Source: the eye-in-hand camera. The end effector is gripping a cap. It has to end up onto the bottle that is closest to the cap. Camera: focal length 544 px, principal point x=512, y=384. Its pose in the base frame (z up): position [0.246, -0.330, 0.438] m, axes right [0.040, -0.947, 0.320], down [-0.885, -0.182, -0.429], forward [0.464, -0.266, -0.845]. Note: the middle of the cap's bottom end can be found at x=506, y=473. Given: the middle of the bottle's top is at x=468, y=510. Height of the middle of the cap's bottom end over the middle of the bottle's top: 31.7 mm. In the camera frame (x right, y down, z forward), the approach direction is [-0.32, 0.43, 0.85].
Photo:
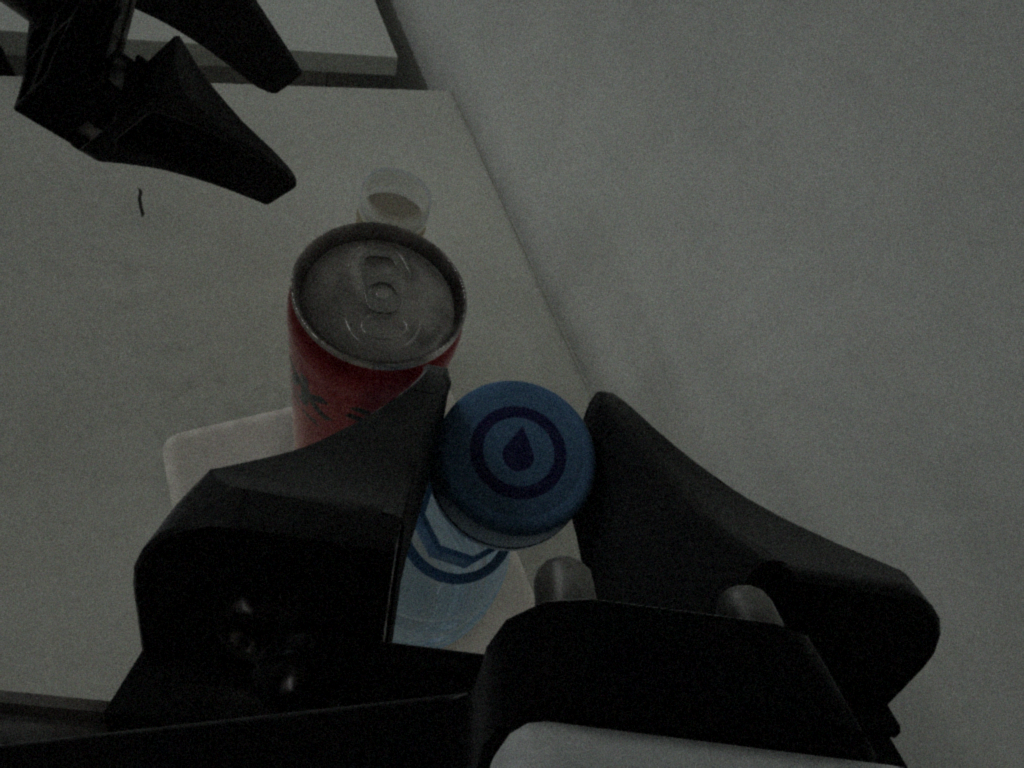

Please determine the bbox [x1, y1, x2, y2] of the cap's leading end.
[429, 404, 579, 551]
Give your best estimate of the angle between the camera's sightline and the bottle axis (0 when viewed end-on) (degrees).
19.6
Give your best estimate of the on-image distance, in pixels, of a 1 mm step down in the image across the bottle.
3.9
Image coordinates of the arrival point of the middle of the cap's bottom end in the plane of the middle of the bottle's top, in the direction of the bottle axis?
x=467, y=509
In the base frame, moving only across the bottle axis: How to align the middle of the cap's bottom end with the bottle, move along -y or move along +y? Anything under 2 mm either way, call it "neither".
neither
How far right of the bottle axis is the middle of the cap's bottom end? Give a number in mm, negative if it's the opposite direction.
0
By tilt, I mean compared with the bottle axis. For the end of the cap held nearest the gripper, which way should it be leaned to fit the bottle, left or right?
right
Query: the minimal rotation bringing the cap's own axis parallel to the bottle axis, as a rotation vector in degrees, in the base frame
[8, 0, 0]
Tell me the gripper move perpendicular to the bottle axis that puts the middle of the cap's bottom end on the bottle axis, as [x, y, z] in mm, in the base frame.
[-0.3, -0.2, 0.0]
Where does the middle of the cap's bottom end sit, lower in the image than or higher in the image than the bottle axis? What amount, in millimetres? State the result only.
0 mm
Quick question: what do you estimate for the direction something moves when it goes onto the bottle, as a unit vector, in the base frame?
[0.00, 0.00, -1.00]
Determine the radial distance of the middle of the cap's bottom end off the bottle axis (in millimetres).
0
